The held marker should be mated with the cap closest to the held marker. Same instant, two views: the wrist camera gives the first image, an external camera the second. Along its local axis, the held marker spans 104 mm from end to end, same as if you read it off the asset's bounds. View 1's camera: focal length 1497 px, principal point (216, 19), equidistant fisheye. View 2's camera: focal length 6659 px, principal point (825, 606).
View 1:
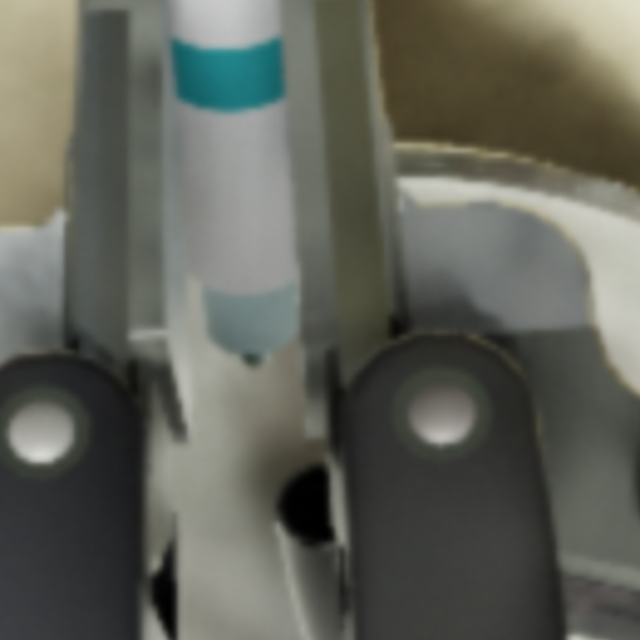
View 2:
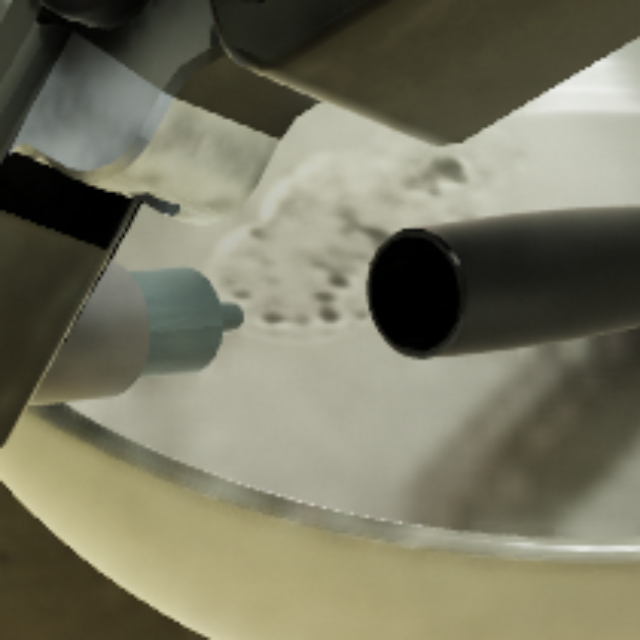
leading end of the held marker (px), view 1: (255, 363)
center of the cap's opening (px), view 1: (328, 502)
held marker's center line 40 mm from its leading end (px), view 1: (230, 44)
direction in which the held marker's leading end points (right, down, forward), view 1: [0.07, 0.80, 0.60]
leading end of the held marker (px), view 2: (240, 315)
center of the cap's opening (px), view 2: (414, 294)
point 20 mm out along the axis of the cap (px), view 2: (272, 312)
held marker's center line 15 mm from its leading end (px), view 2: (115, 326)
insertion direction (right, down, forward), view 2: [0.59, -0.12, 0.80]
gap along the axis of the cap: 3.0 cm
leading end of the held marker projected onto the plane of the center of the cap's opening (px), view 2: (458, 287)
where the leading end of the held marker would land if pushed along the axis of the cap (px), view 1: (291, 527)

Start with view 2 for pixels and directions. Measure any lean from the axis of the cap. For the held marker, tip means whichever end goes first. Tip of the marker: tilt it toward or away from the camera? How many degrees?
Away, 4°

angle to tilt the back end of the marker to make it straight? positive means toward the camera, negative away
+4°

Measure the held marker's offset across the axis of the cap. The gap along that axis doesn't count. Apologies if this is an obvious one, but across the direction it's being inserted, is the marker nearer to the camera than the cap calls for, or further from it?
nearer

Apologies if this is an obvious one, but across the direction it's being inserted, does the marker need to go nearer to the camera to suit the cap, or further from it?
further

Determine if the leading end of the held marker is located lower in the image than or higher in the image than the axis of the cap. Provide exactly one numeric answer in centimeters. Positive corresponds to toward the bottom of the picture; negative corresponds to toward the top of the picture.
0.0
